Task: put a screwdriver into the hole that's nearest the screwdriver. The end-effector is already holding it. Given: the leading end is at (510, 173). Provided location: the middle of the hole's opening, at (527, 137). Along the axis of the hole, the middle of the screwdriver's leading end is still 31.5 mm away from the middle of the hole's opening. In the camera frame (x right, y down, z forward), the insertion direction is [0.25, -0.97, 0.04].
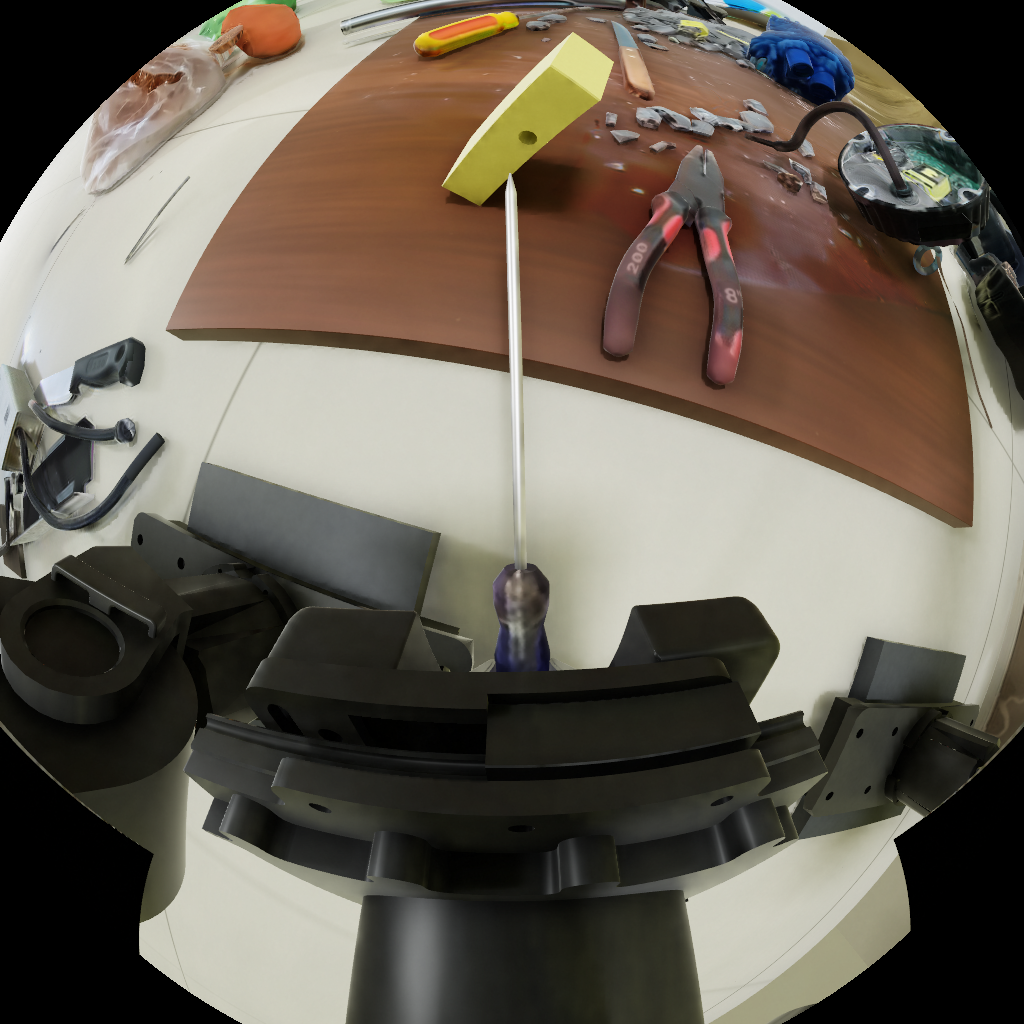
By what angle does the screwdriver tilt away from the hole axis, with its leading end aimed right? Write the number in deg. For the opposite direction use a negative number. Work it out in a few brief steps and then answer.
Leading end at (510, 173)
50 mm back along its center line: (513, 281)
If it were straight, that would be at (471, 262)
The difference has a component of 47.9 px right
At about 2.93 px/mm, that's 47.9 / 2.93 = 16.3 mm
Its rear end leans asin(16.3 / 50) = 19° that way, so its leading end points left
Answer: -19
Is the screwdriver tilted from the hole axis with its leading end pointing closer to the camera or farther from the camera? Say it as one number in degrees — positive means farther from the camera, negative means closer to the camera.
-9
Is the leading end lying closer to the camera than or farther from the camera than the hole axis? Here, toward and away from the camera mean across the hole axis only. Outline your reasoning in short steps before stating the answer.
Leading end at (510, 173), hole at (527, 137)
Gap along the axis ≈ 31.5 mm
Pushed straight in, it lands at (529, 135)
Its miss has a component of 2.9 px closer to the camera
Scale that way ≈ 1.68 px/mm
Offset = 2.9 / 1.68 = 1.7 mm
Answer: Closer
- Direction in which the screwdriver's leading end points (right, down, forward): [-0.03, -0.98, -0.19]
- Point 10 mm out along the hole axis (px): (522, 148)
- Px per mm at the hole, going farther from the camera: 1.7
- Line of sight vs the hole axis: 35 degrees
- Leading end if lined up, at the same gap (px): (508, 176)
